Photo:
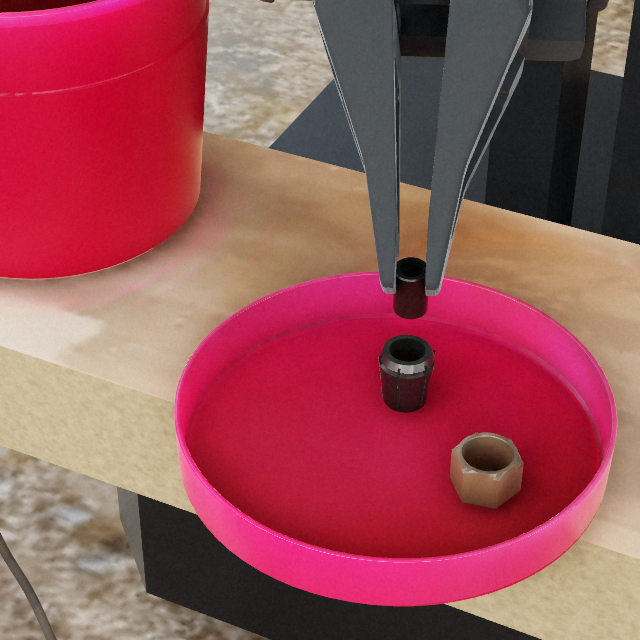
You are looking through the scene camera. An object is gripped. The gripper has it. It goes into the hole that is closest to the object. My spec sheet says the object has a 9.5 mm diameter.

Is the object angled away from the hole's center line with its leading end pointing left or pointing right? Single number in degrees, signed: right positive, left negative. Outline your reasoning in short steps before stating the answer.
Leading end at x=410, y=308
10 mm back along its center line: x=410, y=281
If it were straight, that would be at x=412, y=278
The difference has a component of 0.8 px left
At about 3.71 px/mm, that's 0.8 / 3.71 = 0.2 mm
Its top leans asin(0.2 / 10) = 1° that way, so its leading end points right
Answer: 1

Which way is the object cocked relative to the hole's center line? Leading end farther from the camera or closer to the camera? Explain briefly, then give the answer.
If it were straight, the object would be seen about 53° from end-on
It's seen about 45° from end-on
Its top leans 53 - 45 = 8° closer to the camera, so its leading end points farther from the camera
Answer: farther

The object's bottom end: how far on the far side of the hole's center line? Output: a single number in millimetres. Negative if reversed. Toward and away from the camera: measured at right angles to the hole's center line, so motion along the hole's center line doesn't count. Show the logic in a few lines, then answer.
Leading end at x=410, y=308, hole at x=407, y=349
Gap along the axis ≈ 13.5 mm
Pushed straight in, it lands at x=408, y=346
Its miss has a component of 3.8 px farther from the camera
Scale that way ≈ 2.25 px/mm
Offset = 3.8 / 2.25 = 1.7 mm
Answer: 1.7
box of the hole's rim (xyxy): [389, 338, 425, 361]
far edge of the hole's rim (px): x=407, y=338
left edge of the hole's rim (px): x=388, y=348
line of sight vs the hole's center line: 51°
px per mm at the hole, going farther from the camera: 2.3
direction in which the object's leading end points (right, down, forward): [0.03, 0.70, 0.71]
